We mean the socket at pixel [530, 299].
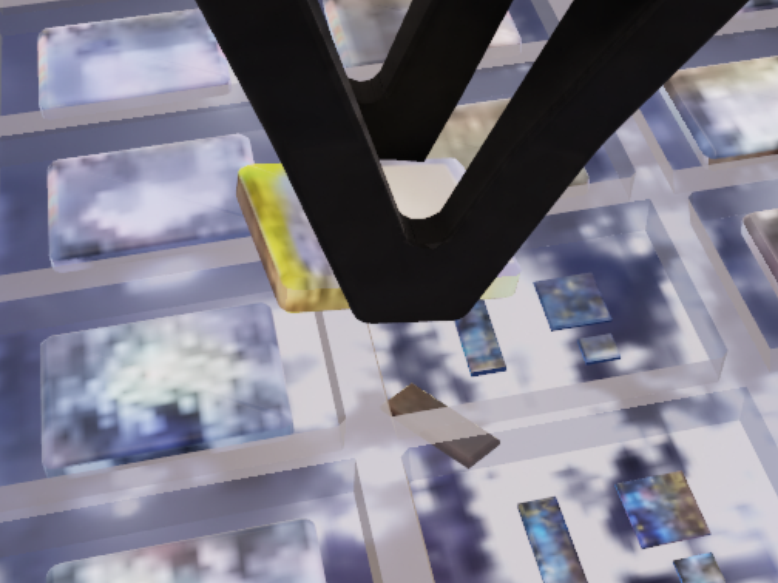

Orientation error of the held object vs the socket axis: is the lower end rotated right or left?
Left

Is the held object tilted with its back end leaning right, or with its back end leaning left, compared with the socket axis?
Right

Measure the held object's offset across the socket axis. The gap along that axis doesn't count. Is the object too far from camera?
No

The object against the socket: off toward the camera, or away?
toward the camera

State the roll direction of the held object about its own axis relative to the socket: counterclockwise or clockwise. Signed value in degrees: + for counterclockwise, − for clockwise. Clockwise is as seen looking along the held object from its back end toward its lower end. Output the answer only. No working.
7

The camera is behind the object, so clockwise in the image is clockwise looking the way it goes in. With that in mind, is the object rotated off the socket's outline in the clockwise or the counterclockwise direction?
It's rotated off in the counterclockwise direction.

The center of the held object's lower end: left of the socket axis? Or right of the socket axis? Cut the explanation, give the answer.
Left

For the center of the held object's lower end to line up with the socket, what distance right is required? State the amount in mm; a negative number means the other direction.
21.1

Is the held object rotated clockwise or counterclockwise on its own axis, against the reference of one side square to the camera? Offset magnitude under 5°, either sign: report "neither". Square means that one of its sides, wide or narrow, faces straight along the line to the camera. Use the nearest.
Counterclockwise
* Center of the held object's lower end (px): [373, 246]
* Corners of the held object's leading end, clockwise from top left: [232, 192], [453, 184], [517, 301], [280, 318]
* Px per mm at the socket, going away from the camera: 4.6
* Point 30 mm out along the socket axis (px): [528, 119]
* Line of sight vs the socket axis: 50°
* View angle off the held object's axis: 53°
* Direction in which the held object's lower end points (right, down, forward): [-0.22, 0.75, 0.63]
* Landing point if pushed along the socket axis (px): [380, 312]
